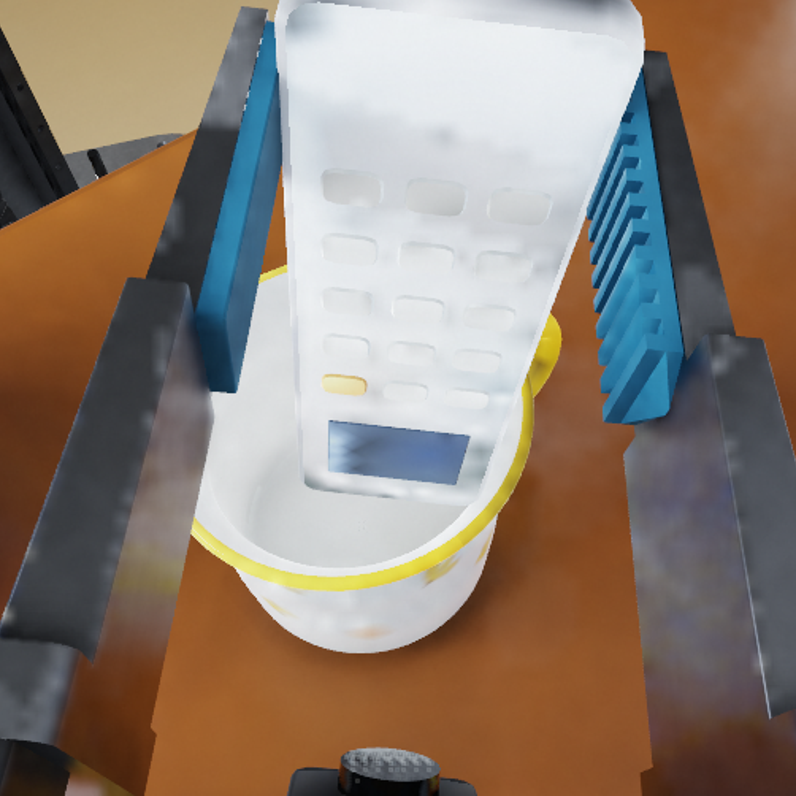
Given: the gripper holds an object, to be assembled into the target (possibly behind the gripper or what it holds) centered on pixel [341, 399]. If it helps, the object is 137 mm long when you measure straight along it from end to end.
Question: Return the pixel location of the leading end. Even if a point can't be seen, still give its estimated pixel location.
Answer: (390, 479)

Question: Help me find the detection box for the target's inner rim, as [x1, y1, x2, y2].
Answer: [161, 261, 521, 573]

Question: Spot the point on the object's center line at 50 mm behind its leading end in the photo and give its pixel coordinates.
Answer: (406, 373)

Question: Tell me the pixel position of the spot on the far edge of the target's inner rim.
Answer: (322, 262)

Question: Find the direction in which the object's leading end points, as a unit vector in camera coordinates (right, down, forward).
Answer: [-0.07, 0.56, 0.82]

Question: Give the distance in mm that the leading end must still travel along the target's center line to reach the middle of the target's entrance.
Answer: 2.2 mm

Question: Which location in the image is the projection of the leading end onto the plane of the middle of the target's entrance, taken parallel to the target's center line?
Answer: (390, 483)

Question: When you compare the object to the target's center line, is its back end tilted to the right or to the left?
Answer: Right

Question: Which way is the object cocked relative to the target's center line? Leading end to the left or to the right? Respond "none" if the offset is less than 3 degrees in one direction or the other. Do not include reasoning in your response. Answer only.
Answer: Left

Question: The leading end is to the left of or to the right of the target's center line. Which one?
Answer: Right

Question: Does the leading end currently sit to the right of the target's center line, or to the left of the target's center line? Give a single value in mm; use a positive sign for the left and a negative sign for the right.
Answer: -9.4

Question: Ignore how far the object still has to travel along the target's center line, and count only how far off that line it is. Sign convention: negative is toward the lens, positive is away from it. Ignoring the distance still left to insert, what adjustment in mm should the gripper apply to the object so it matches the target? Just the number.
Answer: 26.6

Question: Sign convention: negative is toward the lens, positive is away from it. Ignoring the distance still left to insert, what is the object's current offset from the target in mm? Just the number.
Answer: -26.6

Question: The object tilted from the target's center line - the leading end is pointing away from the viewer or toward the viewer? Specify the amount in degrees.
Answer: Away, 1 degree

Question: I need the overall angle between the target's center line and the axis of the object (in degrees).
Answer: 6 degrees
